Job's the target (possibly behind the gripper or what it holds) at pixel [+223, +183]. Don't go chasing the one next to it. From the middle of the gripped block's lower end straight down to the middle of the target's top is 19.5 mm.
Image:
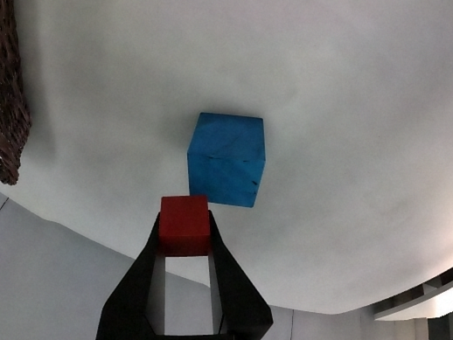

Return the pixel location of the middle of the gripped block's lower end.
[185, 208]
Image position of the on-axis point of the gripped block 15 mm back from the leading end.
[185, 228]
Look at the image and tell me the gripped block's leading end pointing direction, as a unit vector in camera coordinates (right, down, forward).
[0.00, -0.68, 0.73]
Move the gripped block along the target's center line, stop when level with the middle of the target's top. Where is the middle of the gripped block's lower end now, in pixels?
[191, 187]
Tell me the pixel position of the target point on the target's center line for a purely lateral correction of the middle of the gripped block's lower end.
[219, 206]
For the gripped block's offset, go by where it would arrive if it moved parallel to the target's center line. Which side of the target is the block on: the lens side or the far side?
the far side
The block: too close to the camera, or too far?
Too far
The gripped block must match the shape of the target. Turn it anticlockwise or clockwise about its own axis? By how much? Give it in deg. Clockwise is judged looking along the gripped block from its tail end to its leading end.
0°
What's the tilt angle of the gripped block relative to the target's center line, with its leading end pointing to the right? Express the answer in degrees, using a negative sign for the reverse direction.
-14
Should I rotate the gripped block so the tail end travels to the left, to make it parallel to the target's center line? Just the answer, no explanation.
Yes
